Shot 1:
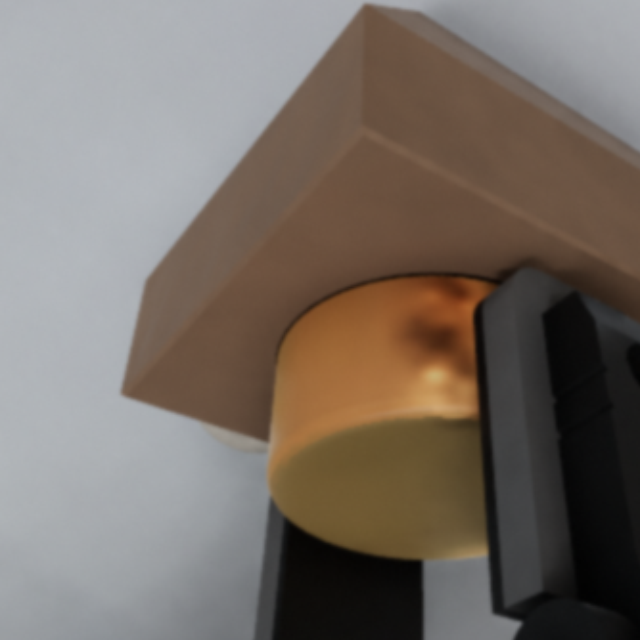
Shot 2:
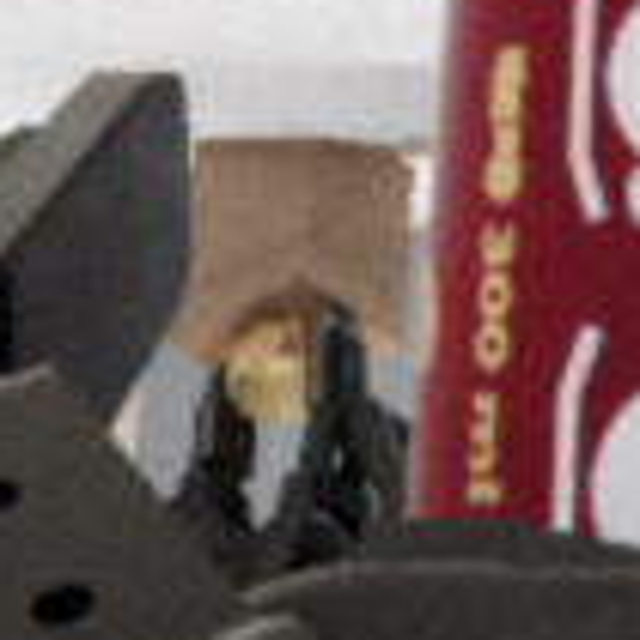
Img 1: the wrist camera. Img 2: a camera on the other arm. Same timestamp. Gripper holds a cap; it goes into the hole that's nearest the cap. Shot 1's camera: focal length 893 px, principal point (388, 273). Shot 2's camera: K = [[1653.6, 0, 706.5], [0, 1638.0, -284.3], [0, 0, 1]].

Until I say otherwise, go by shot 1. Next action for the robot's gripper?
It's lined up and straight, so slide it straight in.
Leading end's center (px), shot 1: (429, 371)
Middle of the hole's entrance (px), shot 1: (428, 369)
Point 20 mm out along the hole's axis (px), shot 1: (433, 507)
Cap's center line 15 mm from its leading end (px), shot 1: (430, 471)
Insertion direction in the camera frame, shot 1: [0.00, -0.77, 0.64]
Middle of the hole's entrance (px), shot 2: (287, 346)
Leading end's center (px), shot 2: (287, 348)
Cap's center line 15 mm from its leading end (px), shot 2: (285, 384)
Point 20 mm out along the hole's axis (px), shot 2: (284, 394)
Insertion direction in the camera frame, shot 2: [-0.15, -0.58, 0.80]
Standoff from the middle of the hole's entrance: 0 mm
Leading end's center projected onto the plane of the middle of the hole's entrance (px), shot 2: (287, 347)
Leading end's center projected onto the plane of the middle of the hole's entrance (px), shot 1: (429, 368)
